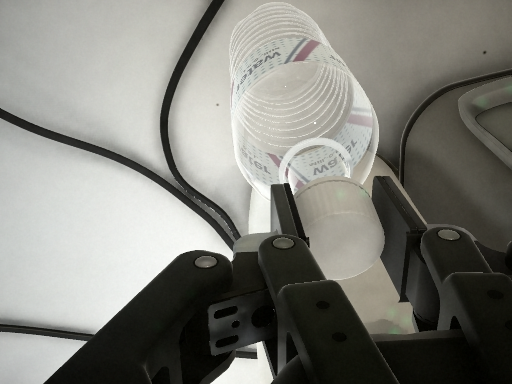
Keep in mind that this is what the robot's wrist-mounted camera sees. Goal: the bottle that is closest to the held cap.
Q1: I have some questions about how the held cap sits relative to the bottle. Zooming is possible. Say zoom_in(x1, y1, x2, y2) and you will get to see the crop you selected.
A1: zoom_in(210, 100, 380, 270)
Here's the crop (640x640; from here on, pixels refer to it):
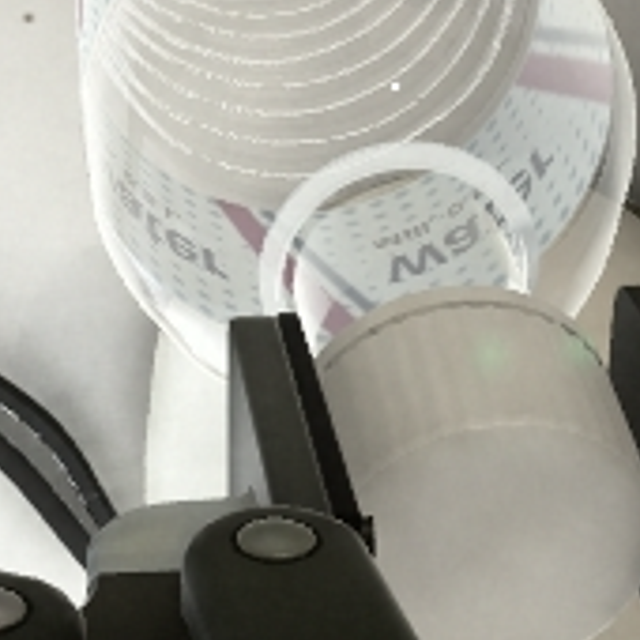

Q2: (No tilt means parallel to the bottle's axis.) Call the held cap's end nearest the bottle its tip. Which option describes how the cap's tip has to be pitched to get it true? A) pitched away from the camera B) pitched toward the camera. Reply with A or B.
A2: A

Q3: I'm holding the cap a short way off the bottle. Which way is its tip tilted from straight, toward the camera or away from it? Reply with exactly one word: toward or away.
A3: toward

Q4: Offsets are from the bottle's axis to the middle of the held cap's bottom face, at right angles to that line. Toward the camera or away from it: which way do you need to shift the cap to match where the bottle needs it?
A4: Away

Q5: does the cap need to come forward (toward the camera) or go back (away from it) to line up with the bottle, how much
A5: back, 5.5 mm
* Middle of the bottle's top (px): [426, 357]
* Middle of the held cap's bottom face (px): [448, 419]
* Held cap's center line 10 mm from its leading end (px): [471, 494]
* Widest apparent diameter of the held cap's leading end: 325 px
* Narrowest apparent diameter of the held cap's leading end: 250 px
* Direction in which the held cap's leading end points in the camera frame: [-0.07, -0.58, 0.81]
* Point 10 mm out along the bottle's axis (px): [444, 413]
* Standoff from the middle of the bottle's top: 19.2 mm
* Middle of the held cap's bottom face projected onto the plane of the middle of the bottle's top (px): [412, 309]
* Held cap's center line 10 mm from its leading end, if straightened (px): [470, 485]
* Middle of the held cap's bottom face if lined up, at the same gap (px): [463, 470]
